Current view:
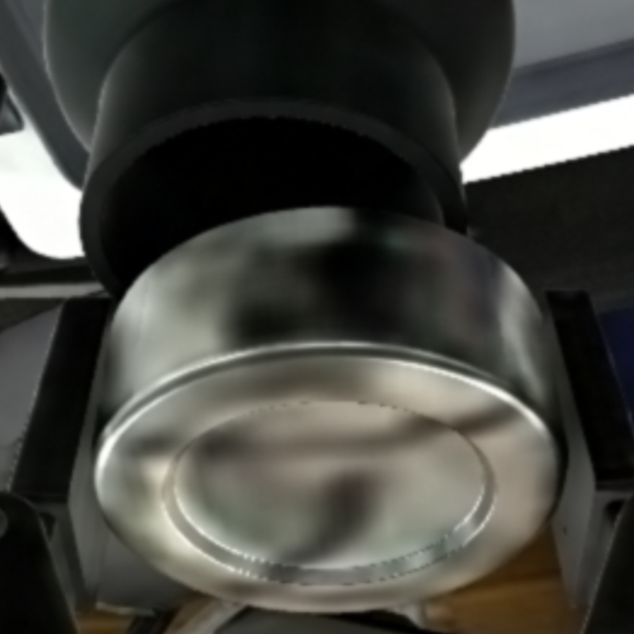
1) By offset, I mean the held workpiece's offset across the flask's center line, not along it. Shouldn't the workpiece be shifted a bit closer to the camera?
Yes
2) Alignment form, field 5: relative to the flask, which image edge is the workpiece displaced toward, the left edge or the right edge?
Right edge
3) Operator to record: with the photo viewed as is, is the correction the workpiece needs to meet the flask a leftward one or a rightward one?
Leftward
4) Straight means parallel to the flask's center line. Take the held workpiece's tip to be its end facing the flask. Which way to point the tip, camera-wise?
Toward the camera.
